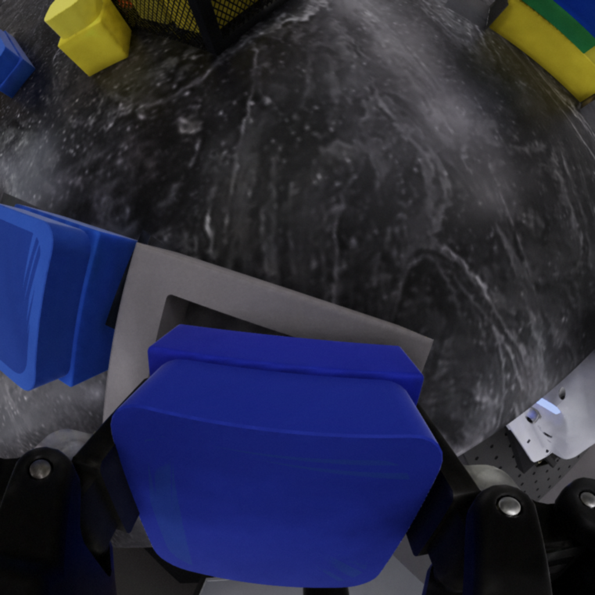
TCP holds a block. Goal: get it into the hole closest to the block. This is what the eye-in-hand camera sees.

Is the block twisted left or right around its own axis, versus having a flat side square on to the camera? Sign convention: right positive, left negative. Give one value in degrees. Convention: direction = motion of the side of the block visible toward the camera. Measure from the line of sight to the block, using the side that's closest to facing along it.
-2

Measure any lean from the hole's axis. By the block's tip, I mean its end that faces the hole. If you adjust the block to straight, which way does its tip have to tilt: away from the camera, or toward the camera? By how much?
Away from the camera, 9 degrees

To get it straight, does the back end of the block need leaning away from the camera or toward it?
Toward the camera

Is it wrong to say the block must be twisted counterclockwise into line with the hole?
Yes

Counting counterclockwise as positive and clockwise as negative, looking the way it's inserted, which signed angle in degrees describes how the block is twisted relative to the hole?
13°
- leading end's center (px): (279, 431)
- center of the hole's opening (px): (233, 417)
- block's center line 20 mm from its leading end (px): (274, 477)
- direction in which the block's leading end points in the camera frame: [0.02, -0.20, 0.98]
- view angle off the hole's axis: 29°
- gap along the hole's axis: 6.6 mm
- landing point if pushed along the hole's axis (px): (281, 421)
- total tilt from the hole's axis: 9°
